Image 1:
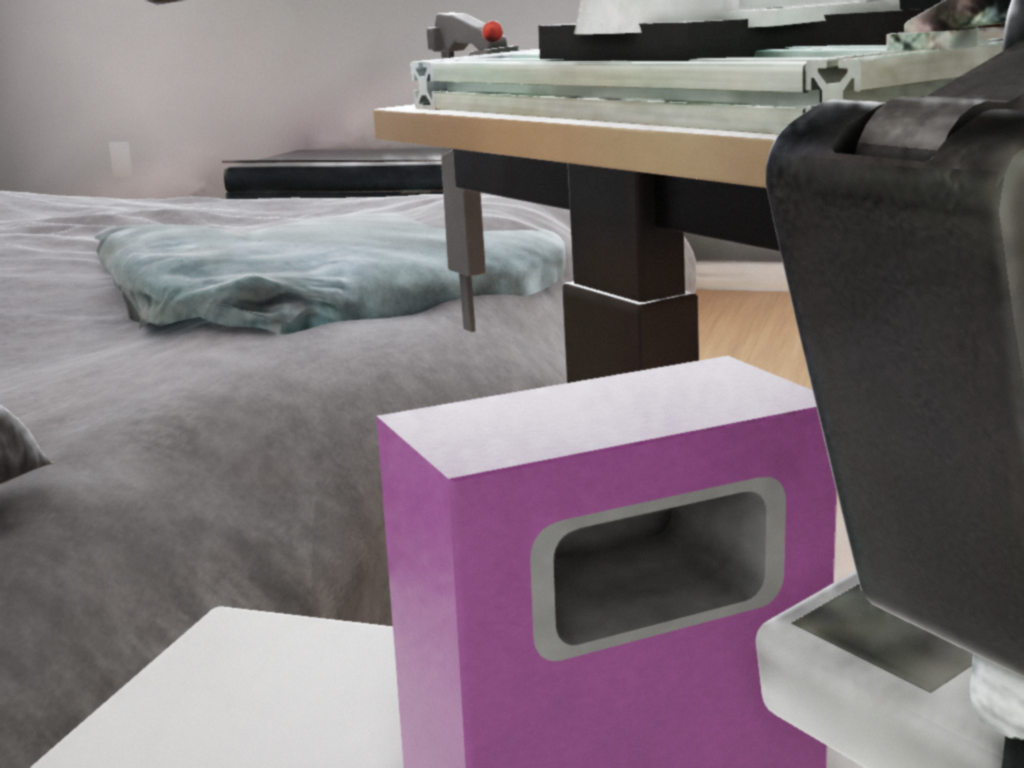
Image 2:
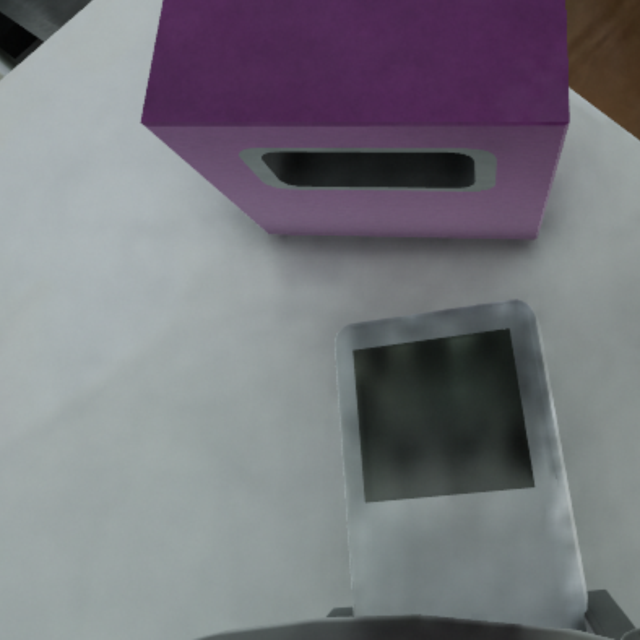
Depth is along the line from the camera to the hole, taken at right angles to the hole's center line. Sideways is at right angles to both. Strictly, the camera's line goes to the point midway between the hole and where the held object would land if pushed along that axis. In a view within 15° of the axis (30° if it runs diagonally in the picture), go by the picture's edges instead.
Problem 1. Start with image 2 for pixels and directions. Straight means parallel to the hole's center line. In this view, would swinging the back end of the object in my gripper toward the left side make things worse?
No
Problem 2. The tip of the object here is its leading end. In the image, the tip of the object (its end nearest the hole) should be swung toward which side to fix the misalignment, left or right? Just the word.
right
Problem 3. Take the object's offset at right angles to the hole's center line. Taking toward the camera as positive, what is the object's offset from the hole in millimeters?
1.8 mm
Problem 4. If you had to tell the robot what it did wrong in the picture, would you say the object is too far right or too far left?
I'd say it's too far right.
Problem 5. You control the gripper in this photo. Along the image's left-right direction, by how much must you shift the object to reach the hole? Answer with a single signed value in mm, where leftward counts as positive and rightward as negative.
+15.7 mm
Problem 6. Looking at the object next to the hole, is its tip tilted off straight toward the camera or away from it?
Its tip is tilted off away from the camera.
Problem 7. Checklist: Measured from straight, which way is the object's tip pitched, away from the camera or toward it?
The tip is pitched 2° away from the camera.
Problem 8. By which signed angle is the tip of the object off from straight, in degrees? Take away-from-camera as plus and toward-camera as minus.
+2°
